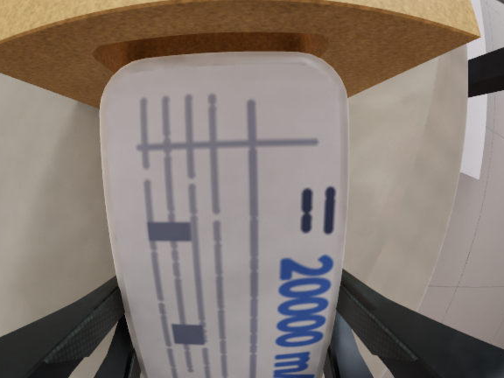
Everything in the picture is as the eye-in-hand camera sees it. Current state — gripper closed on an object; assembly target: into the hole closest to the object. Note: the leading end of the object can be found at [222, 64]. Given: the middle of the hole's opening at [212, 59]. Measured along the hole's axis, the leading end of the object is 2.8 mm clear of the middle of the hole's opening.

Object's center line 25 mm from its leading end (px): [224, 145]
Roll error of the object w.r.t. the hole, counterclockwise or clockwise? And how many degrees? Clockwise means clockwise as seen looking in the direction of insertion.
2° counterclockwise
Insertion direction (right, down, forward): [-0.04, -1.00, -0.04]
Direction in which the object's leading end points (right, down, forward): [-0.03, -0.99, -0.11]
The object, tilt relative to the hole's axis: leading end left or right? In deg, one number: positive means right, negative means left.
0
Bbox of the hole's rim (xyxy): [81, 36, 340, 84]
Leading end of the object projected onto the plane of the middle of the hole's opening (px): [222, 55]
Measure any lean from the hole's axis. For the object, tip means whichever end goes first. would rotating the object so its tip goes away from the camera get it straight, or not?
yes
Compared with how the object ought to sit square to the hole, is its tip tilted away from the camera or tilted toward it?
Toward it
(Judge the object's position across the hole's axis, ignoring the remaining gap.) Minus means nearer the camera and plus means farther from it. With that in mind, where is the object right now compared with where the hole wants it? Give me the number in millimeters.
-4 mm
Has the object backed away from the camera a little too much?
No
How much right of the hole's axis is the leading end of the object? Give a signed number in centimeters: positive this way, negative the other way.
0.3
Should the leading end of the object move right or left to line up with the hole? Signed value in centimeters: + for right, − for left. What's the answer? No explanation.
-0.3
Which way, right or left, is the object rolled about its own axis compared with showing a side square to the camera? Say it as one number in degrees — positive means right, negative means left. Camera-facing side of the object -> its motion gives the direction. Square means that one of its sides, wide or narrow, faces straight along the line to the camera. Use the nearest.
-2
